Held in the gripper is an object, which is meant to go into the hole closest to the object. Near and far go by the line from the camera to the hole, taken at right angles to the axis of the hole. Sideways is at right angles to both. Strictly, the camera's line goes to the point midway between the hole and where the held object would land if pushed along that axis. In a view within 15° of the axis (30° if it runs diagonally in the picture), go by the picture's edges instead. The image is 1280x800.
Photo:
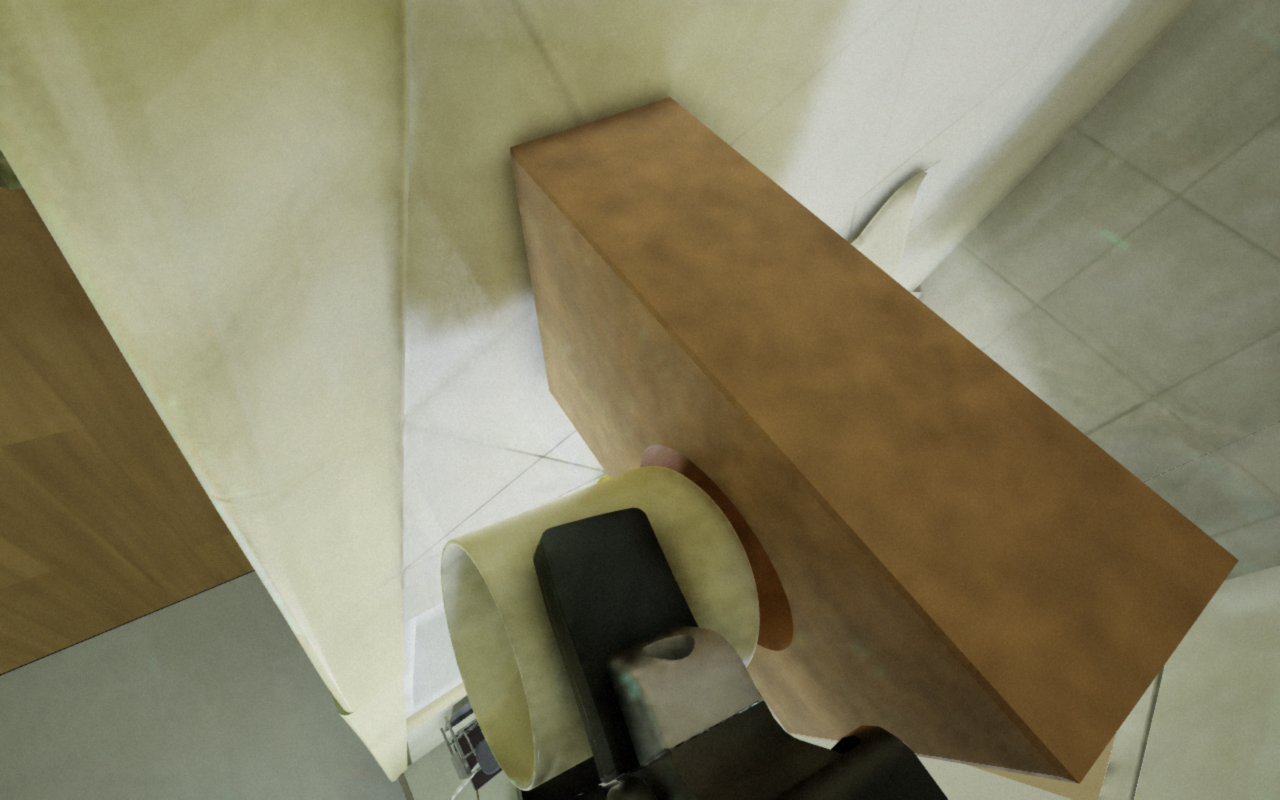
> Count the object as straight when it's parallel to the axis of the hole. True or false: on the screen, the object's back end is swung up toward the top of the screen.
True

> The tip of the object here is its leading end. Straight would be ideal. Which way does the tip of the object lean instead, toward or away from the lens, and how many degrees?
Away from the lens, 20°

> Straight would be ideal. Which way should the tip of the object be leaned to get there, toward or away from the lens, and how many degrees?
Toward the lens, 20°

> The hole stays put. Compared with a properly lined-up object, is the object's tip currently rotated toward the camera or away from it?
The tip is rotated 20° away from the camera.
